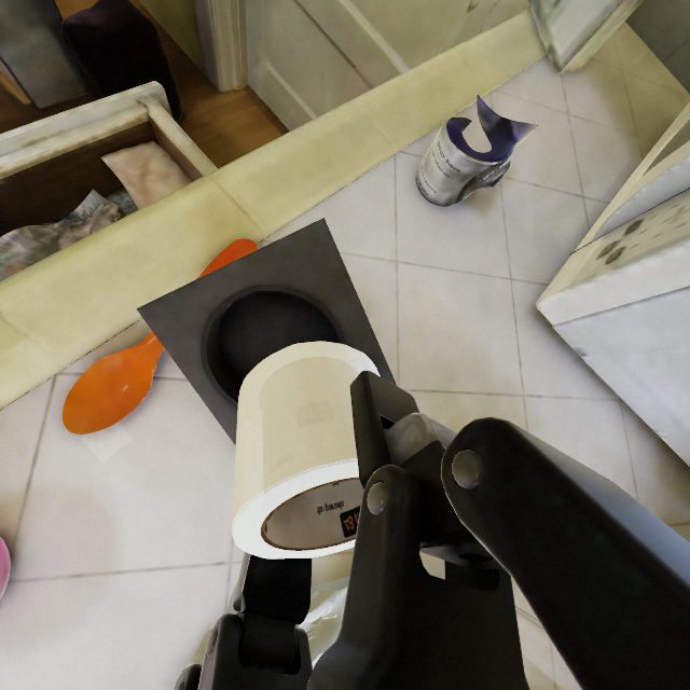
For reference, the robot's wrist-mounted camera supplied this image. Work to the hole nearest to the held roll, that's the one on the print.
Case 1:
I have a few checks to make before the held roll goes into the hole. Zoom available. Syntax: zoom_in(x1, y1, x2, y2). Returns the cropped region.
zoom_in(70, 220, 420, 570)
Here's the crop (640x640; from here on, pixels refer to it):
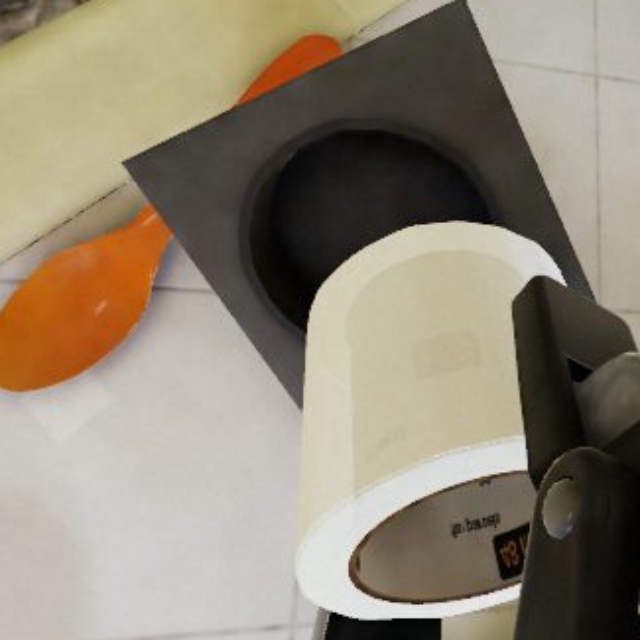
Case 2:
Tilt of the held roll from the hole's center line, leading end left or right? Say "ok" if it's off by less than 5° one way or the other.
left
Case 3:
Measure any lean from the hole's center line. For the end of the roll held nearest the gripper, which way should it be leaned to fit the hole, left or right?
left
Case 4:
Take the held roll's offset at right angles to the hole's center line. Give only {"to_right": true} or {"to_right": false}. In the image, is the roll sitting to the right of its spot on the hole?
{"to_right": true}
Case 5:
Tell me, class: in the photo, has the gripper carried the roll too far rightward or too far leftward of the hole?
It has carried it too far rightward.
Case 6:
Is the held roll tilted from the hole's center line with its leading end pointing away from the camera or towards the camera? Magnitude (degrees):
towards, 15°
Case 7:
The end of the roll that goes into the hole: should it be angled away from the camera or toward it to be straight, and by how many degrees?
Away from the camera, 15°
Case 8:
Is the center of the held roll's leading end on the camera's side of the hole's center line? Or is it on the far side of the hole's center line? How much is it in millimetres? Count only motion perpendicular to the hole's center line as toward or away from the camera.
far side, 7 mm
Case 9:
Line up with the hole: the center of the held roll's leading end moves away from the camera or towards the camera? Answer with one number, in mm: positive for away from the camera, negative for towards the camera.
-7
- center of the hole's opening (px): (374, 250)
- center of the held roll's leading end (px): (442, 322)
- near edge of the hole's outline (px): (396, 131)
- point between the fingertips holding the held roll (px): (472, 397)
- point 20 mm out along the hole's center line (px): (360, 285)
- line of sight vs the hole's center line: 24°
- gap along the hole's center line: 17 mm
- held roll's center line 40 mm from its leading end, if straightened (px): (434, 449)
